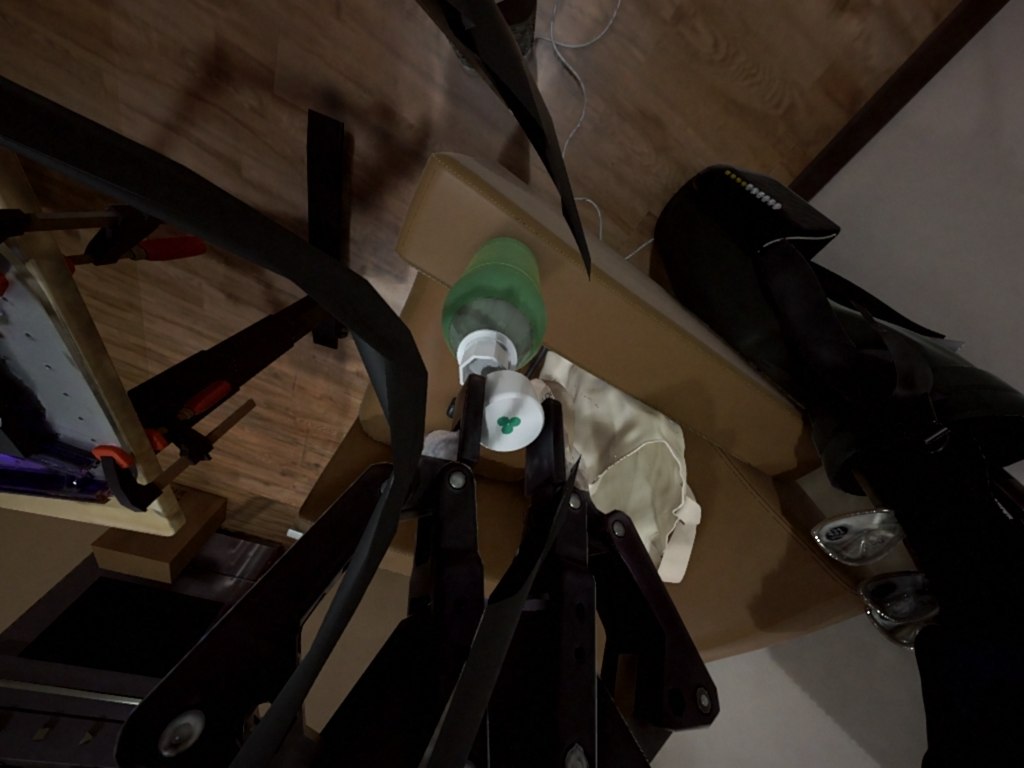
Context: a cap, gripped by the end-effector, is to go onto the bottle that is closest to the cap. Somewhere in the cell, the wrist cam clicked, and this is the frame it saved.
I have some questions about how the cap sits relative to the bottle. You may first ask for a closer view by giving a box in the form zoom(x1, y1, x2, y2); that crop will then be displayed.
zoom(400, 320, 570, 490)
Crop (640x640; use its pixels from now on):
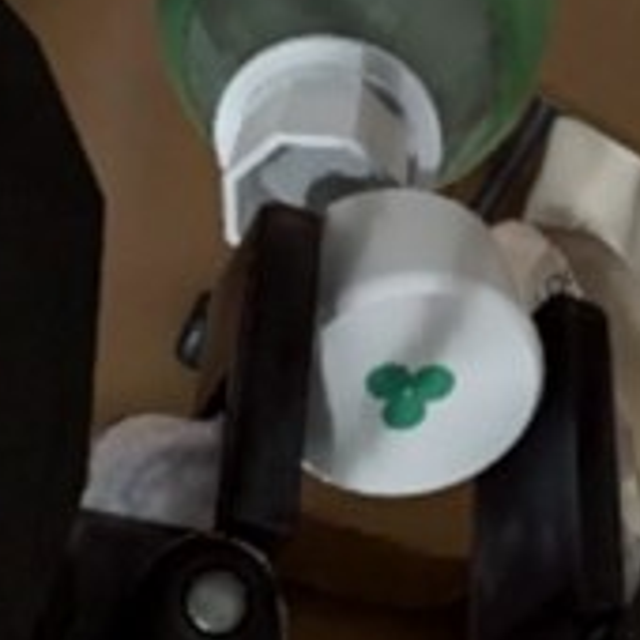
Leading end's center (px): (387, 298)
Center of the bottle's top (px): (313, 214)
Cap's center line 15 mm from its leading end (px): (405, 375)
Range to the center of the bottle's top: 15.0 cm
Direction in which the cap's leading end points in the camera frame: [-0.16, -0.52, 0.84]
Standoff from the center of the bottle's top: 14.0 mm
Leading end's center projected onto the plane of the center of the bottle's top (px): (392, 232)
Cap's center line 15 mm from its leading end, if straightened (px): (380, 381)

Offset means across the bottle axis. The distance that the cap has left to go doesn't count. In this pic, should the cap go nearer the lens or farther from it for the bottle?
Nearer

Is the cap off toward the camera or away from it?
away

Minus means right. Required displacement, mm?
10.5 mm

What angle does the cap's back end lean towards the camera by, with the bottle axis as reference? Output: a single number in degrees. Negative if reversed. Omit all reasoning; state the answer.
+4

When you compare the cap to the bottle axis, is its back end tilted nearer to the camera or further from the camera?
Nearer

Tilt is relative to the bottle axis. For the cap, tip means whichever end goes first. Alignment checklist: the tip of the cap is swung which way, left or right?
left
